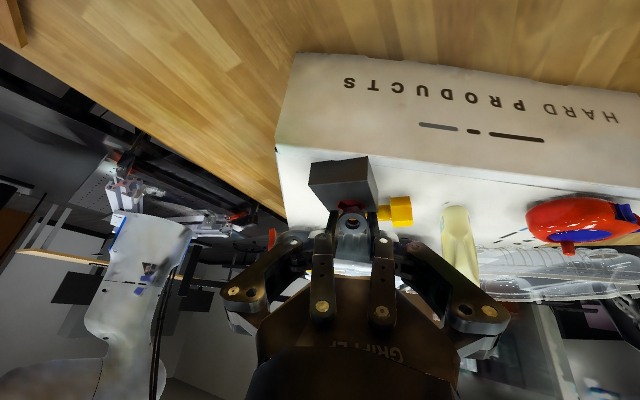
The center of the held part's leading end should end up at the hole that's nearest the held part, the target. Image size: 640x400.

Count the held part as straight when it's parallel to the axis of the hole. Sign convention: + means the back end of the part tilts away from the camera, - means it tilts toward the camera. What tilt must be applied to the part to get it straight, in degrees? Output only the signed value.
+27
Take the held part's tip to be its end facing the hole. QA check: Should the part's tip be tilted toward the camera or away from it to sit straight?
The tip should be tilted 27° toward the camera.
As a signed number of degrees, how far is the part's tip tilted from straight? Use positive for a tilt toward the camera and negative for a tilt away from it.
-27°
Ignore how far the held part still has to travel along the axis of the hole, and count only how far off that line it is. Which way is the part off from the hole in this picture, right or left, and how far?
Right, 2 mm
